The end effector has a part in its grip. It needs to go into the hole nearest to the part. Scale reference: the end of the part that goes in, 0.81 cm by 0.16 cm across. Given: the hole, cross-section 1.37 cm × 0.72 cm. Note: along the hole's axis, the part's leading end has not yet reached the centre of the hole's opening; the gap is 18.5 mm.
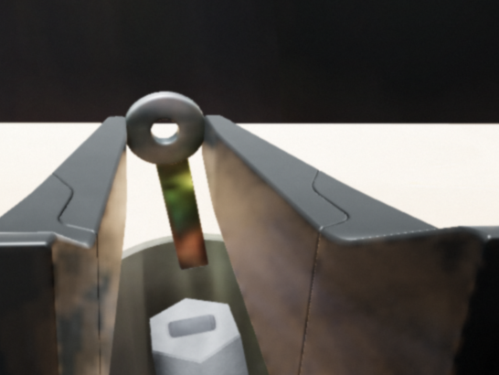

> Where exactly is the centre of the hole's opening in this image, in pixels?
[192, 325]
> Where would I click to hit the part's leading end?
[194, 266]
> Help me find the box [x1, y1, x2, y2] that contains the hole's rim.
[167, 314, 216, 337]
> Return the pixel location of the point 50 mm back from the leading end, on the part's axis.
[161, 114]
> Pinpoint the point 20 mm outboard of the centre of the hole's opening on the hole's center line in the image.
[178, 255]
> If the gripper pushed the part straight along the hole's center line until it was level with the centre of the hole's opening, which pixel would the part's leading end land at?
[207, 334]
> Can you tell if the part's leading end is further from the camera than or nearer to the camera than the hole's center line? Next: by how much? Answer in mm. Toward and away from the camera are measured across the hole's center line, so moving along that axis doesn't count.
Nearer, 4.6 mm
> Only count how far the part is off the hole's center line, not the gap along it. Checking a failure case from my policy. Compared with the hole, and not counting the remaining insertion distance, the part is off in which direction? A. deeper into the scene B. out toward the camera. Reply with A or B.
B
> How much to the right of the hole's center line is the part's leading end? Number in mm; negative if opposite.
3.8
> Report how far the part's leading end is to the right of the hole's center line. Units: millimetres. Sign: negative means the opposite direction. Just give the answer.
3.8
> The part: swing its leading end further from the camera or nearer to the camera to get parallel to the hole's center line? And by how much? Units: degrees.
Nearer, 23°
